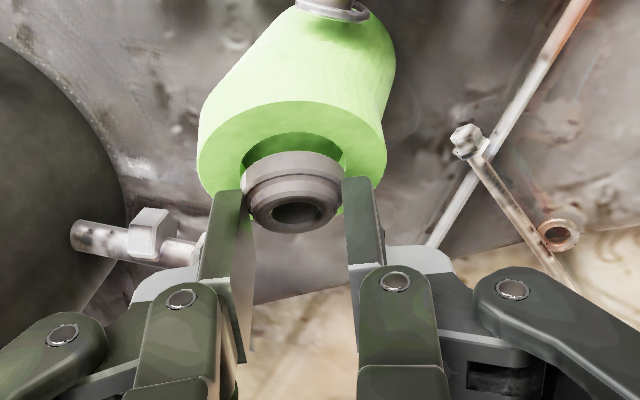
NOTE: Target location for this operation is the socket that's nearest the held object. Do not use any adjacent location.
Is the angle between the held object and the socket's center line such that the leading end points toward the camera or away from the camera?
Toward
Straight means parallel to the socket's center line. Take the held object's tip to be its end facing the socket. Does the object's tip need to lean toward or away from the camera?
It needs to lean away from the camera.
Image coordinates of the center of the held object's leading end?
(293, 179)
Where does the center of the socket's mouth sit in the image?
(293, 170)
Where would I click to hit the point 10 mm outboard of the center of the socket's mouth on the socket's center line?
(295, 202)
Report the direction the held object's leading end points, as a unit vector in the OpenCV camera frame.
[-0.07, -0.86, 0.50]
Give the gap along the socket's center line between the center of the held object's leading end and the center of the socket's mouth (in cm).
0.24 cm
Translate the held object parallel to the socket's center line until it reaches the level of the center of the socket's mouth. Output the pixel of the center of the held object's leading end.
(292, 171)
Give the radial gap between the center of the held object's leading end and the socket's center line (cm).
0.05 cm
